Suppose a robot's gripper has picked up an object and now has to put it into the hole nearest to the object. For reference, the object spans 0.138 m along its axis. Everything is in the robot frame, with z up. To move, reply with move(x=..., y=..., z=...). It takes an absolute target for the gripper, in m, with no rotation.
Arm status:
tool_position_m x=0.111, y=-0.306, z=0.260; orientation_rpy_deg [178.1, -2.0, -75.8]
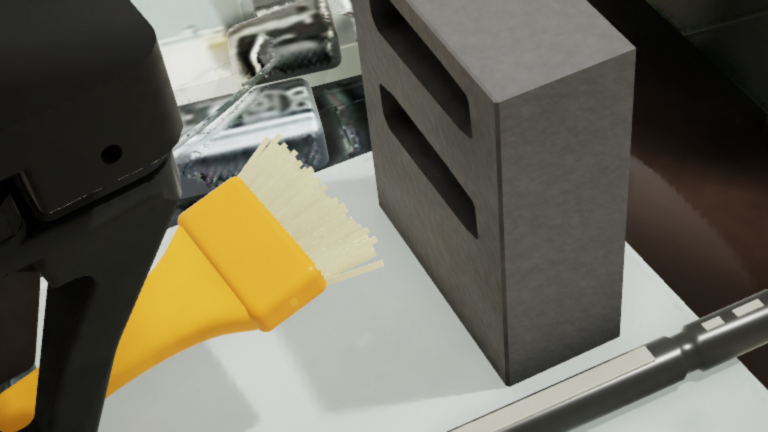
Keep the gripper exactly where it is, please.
move(x=0.111, y=-0.306, z=0.260)
